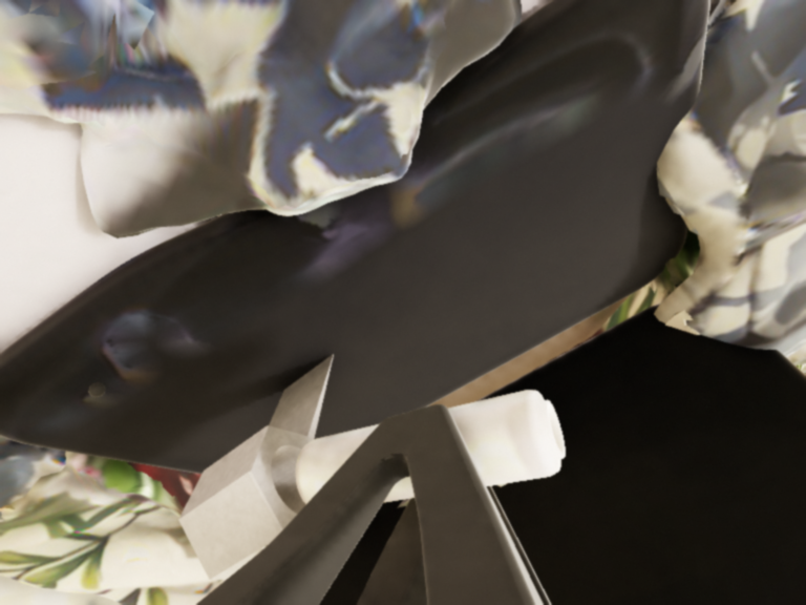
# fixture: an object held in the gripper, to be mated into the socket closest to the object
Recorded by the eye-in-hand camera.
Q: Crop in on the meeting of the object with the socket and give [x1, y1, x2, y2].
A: [240, 225, 620, 605]
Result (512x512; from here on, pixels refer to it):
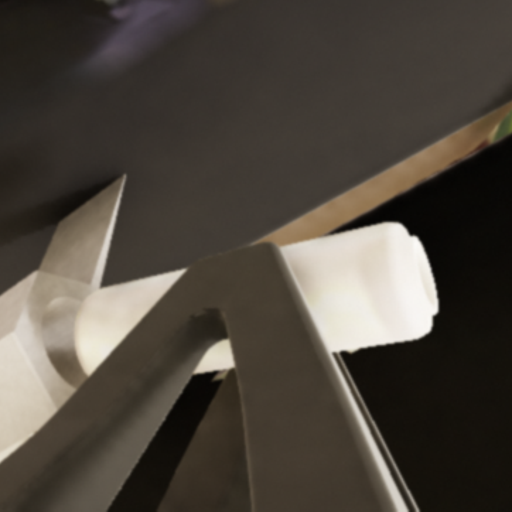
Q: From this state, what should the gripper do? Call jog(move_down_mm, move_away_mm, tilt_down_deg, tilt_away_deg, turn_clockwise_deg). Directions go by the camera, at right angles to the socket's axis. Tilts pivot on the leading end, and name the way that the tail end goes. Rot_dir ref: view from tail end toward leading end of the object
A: jog(-0.9, 5.3, -17, 4, 0)
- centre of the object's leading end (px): [95, 338]
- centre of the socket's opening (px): [79, 342]
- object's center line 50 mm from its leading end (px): [370, 285]
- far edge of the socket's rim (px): [105, 326]
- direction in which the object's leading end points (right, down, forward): [-0.87, 0.30, 0.39]
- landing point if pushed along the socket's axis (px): [66, 357]
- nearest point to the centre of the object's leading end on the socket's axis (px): [108, 324]
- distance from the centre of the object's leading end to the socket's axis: 0.005 m
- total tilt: 18°
